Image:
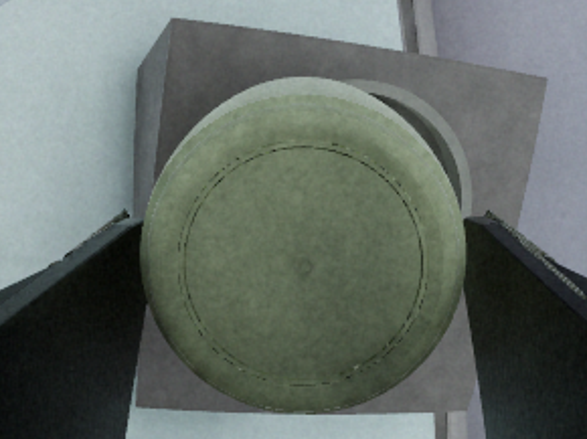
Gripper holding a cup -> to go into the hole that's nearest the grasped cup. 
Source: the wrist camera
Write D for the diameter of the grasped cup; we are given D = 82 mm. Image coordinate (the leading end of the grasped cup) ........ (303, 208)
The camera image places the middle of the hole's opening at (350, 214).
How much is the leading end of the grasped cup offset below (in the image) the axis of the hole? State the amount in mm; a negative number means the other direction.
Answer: -7

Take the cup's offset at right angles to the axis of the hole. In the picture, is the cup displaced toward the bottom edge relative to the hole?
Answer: No

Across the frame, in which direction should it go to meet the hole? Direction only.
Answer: right

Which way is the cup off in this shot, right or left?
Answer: It's off to the left.

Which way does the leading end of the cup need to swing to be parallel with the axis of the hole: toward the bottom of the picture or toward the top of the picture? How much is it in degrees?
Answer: up, 11 degrees

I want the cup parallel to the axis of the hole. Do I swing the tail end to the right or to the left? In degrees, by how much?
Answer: right, 12 degrees

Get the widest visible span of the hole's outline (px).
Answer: 241 px

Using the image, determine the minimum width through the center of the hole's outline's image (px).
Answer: 221 px

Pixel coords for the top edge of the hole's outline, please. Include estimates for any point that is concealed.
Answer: (353, 92)

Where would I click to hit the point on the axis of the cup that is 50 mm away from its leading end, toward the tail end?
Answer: (303, 230)

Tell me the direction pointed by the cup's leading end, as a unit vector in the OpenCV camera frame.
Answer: [0.02, -0.04, 1.00]

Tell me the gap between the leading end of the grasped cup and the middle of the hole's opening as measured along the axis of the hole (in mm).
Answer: 12 mm

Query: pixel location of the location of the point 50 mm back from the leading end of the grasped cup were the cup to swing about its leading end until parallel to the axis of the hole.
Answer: (346, 267)

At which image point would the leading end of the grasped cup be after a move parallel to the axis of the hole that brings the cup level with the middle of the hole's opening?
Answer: (295, 197)
